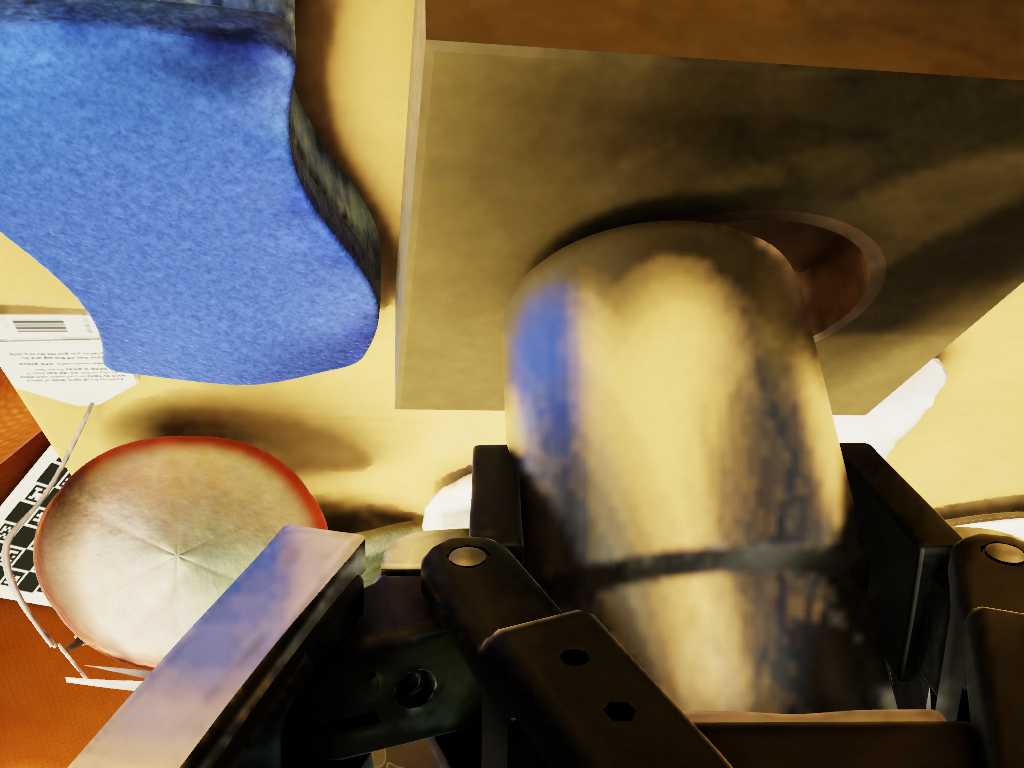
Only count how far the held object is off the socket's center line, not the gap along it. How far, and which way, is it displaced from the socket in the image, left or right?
13.0 mm left

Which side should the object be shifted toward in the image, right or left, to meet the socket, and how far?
Right, 13.0 mm

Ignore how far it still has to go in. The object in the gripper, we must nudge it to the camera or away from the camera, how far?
Away from the camera, 13.6 mm.

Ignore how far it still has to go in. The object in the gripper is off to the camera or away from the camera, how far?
To the camera, 13.6 mm.

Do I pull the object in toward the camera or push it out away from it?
Push it out away from the camera, 13.6 mm.
